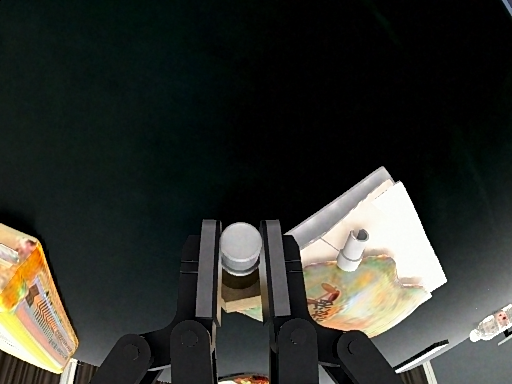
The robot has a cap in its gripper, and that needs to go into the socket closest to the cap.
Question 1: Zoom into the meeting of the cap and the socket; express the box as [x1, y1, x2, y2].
[210, 200, 310, 300]
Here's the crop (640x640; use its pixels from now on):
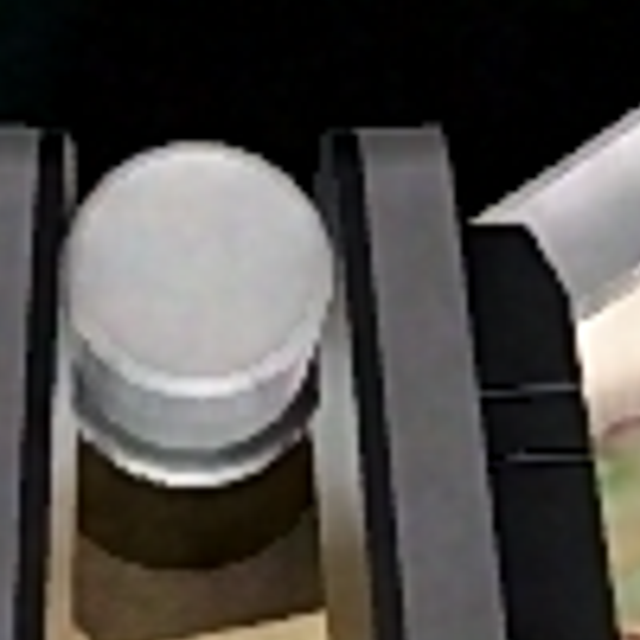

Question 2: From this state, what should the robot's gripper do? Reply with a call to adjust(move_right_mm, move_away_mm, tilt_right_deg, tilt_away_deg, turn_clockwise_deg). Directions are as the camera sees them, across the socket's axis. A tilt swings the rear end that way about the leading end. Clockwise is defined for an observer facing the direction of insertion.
adjust(-0.3, -0.4, 0, 8, 0)

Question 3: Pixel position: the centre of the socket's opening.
(182, 429)

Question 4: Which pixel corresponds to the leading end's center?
(191, 351)

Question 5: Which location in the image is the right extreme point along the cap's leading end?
(331, 359)

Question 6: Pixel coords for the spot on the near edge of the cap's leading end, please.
(183, 488)

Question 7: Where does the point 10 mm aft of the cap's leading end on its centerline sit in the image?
(194, 308)

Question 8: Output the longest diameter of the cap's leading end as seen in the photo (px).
280 px

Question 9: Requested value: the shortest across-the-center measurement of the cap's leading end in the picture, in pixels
265 px

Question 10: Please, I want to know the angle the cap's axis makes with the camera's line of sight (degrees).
15 deg

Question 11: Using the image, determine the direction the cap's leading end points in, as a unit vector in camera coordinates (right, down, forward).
[-0.08, 0.48, 0.87]

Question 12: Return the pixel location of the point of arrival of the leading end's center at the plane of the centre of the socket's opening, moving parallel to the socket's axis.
(186, 425)

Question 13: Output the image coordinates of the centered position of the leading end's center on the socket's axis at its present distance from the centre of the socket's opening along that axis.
(186, 356)
